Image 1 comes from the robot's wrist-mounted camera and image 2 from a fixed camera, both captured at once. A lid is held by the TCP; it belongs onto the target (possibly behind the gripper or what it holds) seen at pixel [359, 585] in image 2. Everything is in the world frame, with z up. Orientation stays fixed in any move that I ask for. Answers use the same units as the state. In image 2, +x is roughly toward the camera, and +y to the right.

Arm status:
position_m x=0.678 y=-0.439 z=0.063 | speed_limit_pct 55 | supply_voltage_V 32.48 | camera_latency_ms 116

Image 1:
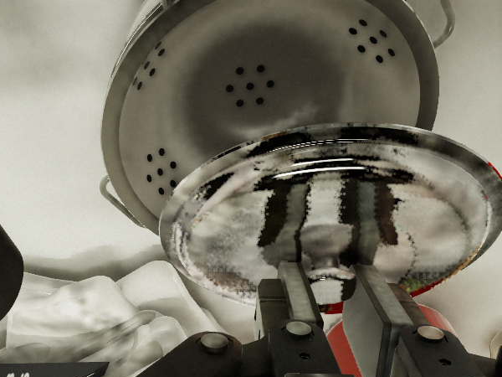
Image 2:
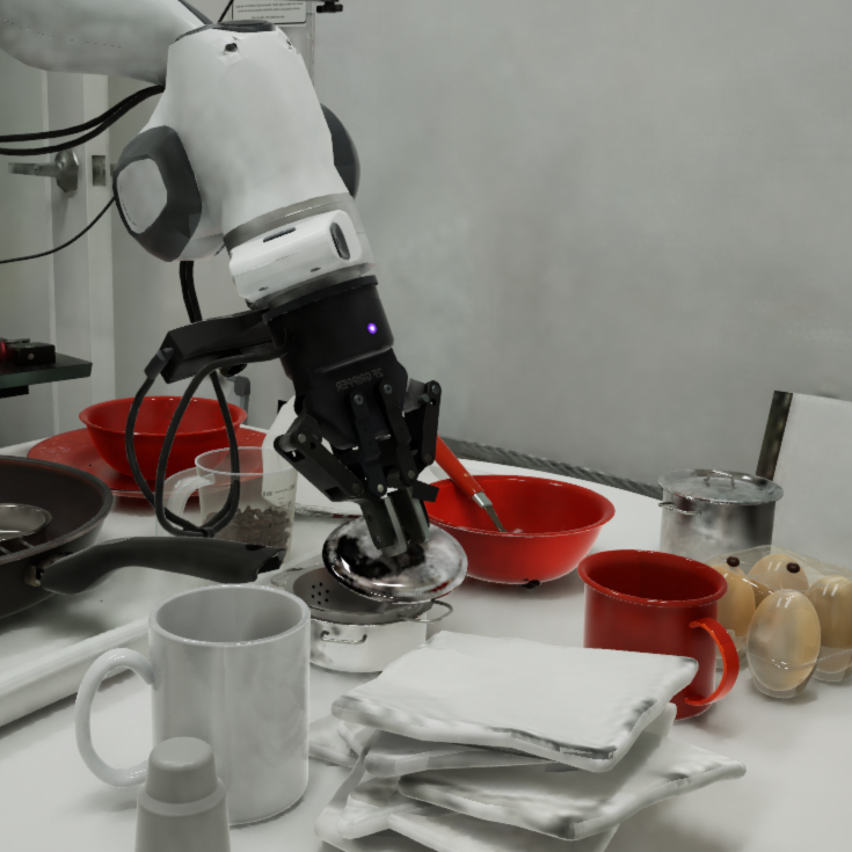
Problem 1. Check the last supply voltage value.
32.48 V
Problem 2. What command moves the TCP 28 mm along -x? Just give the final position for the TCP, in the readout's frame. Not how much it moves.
x=0.650 y=-0.439 z=0.063
